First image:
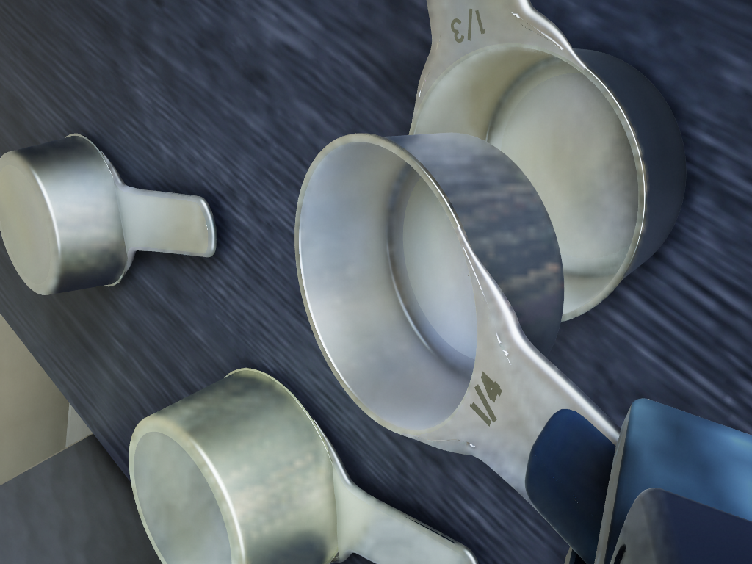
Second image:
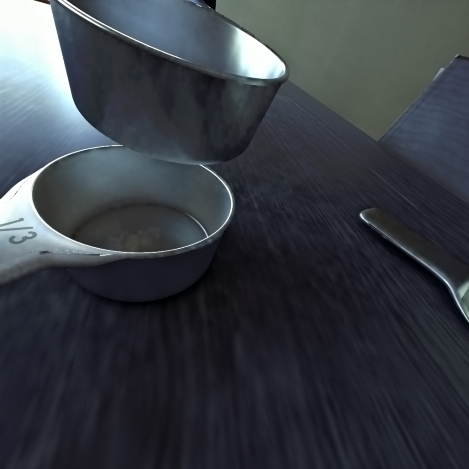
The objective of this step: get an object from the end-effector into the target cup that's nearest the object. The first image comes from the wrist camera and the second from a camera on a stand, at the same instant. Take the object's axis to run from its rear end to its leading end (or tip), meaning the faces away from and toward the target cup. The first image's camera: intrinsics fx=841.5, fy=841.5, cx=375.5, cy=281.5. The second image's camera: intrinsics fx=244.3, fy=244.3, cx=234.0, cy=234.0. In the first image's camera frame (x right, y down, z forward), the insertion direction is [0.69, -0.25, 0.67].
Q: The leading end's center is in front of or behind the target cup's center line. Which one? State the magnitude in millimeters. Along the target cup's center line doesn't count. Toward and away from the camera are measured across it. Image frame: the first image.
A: In front, 1 mm
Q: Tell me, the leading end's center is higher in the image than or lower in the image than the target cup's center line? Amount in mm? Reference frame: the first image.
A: Lower, 12 mm
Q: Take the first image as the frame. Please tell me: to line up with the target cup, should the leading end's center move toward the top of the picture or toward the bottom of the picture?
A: Up
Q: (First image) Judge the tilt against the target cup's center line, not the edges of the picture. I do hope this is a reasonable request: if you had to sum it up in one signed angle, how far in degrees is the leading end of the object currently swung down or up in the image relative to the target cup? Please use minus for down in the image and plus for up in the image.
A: -3°
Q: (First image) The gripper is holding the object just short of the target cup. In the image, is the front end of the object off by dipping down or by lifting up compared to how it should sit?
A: down
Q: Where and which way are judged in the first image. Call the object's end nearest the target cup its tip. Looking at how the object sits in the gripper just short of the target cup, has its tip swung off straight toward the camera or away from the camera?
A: Its tip has swung 9° toward the camera.
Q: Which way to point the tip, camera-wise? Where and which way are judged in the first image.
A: Away from the camera.
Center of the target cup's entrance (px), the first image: (511, 188)
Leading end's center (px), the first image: (469, 261)
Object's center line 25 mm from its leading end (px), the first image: (374, 289)
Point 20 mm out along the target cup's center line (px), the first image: (456, 205)
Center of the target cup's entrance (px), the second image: (144, 186)
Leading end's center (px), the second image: (171, 114)
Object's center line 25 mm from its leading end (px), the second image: (185, 21)
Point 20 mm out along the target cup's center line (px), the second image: (144, 129)
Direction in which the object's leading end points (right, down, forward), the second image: [-0.33, 0.62, 0.71]
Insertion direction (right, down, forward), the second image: [-0.23, 0.73, 0.64]
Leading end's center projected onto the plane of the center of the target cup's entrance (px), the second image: (167, 175)
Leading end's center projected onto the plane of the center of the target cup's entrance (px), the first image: (530, 238)
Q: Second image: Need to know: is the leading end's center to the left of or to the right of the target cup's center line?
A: Right
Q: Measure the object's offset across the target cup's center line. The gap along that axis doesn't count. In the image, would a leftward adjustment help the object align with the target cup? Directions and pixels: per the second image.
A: Yes
